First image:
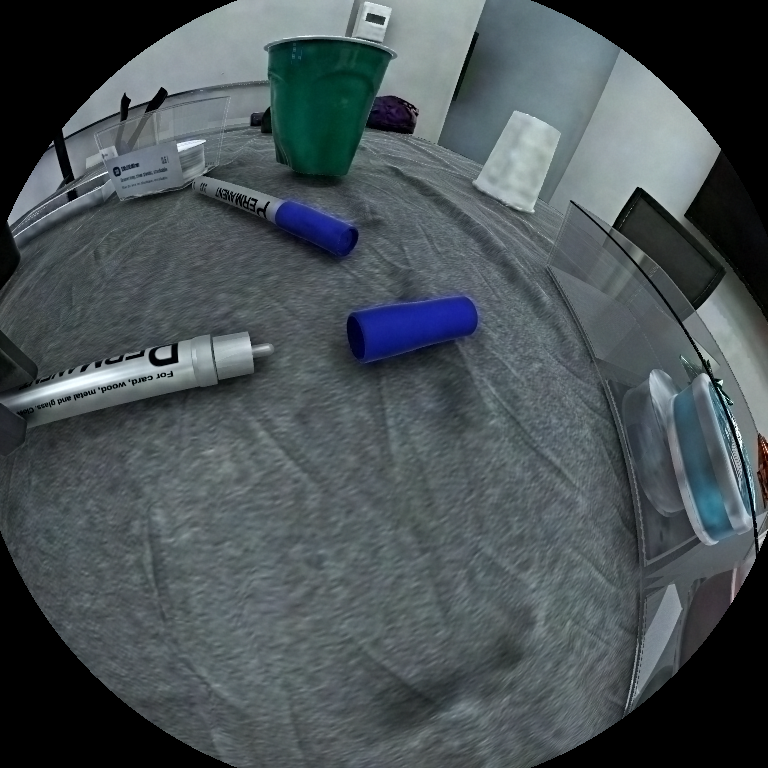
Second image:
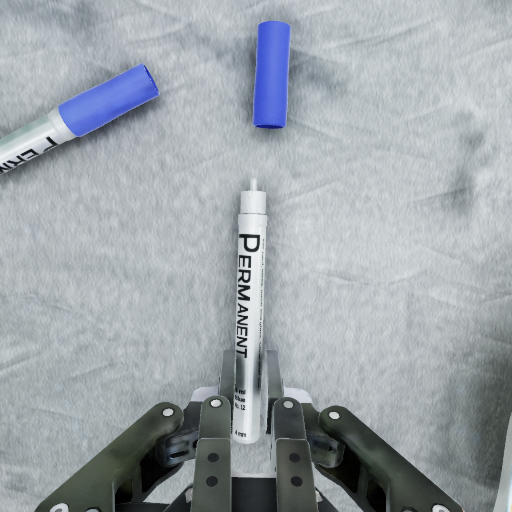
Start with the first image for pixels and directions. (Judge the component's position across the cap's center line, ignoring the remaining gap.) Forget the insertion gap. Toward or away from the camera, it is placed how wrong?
Too far away from the camera
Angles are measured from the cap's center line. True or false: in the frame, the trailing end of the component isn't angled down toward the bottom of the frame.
True
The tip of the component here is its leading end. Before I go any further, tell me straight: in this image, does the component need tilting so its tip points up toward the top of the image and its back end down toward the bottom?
Yes
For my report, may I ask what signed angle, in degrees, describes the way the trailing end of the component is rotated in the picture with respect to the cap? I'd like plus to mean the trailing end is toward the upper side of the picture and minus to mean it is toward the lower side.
+5°
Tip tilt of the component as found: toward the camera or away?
As found, the tip is tilted 7° away from the camera.
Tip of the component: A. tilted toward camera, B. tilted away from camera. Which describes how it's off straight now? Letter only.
B
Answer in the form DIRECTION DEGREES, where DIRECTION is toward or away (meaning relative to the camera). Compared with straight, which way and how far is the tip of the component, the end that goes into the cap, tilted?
away 7
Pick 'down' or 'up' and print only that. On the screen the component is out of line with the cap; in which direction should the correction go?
down
